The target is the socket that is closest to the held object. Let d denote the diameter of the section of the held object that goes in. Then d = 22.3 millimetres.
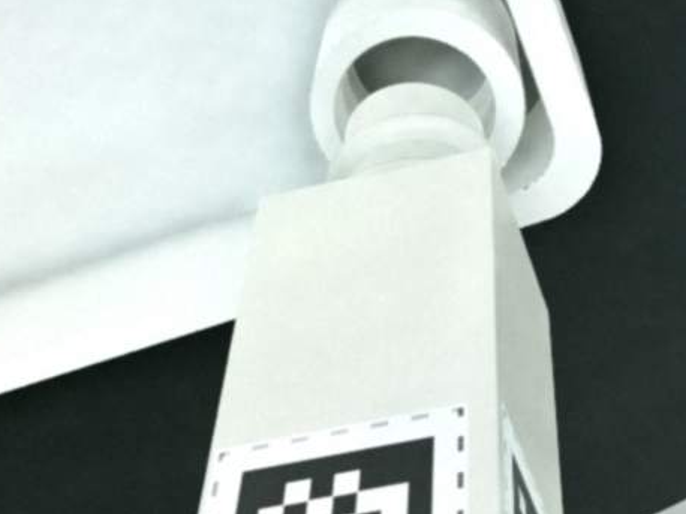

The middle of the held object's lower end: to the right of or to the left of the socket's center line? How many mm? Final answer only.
Right, 0.3 mm

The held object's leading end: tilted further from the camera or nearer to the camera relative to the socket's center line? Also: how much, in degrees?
Nearer, 13°

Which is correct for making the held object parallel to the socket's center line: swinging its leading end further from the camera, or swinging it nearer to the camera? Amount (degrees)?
Further, 13°

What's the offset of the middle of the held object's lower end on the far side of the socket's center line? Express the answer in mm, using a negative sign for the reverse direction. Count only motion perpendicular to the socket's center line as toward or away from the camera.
-0.2

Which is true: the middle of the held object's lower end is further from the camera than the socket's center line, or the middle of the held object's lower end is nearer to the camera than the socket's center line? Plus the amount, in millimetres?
Nearer, 0.2 mm

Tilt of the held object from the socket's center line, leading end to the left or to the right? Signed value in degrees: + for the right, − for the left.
0

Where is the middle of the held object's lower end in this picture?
(415, 135)

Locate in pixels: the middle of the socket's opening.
(414, 110)

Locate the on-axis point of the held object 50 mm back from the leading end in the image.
(402, 403)

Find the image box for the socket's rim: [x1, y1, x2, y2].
[334, 36, 494, 181]

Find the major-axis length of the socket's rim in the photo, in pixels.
160 px

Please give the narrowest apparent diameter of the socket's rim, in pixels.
145 px

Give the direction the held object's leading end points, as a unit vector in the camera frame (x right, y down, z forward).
[-0.01, -0.60, 0.80]

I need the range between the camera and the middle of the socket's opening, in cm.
19.6 cm

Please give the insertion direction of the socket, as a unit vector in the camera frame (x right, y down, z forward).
[-0.03, -0.41, 0.91]

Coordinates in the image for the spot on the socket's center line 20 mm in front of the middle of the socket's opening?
(412, 170)

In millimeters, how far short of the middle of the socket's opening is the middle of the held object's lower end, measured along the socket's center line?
8.9 mm

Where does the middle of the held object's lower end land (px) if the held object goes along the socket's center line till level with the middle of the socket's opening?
(416, 109)
